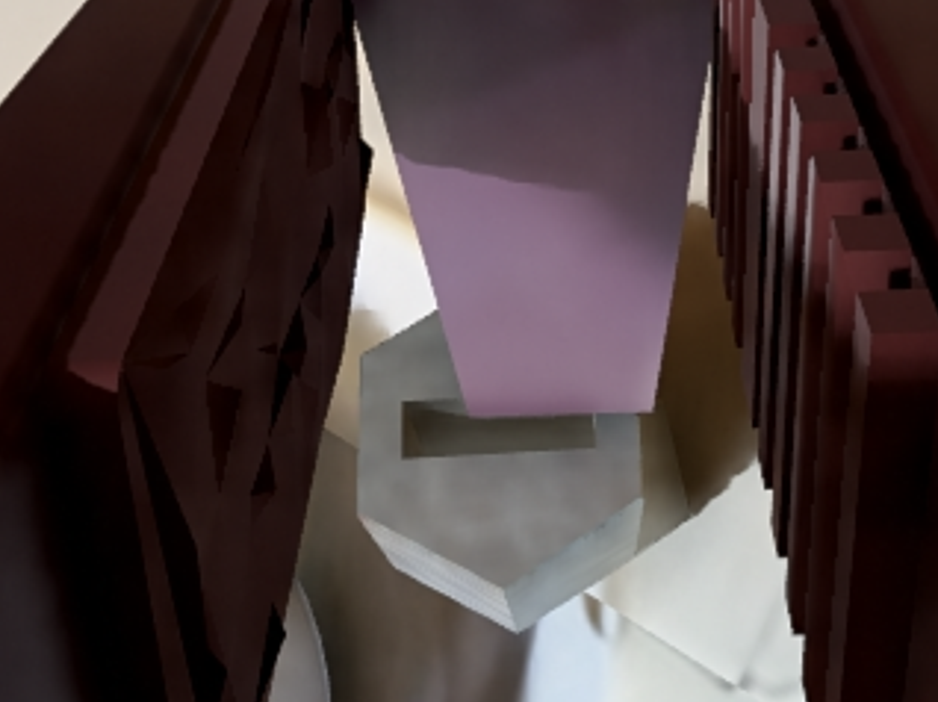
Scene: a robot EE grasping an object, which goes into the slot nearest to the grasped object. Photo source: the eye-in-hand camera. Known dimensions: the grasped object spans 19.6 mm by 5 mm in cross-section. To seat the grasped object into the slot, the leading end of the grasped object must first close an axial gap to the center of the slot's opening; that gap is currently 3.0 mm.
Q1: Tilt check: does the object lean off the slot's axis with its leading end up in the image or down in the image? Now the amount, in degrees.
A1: 0.4° up
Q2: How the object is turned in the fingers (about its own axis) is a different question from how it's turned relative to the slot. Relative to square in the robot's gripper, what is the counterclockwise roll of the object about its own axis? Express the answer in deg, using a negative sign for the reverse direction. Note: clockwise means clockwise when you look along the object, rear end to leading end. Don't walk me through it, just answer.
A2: -0.5
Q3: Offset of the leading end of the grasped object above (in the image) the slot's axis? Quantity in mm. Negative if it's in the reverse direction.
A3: 2.9
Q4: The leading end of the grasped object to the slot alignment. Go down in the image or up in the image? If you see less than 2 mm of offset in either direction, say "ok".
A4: down
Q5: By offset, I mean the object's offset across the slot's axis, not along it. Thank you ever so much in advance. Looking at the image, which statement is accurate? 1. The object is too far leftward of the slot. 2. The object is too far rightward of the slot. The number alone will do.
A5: 2
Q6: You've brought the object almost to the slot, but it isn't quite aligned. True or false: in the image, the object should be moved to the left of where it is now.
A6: True
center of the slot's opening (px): (498, 424)
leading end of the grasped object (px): (560, 391)
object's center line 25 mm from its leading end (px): (556, 319)
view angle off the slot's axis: 14.6°
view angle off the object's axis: 15.1°
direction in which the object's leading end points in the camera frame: [-0.02, 0.43, 0.90]
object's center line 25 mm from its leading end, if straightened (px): (555, 317)
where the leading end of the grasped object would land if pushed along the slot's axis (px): (561, 398)
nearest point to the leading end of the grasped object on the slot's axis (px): (497, 417)
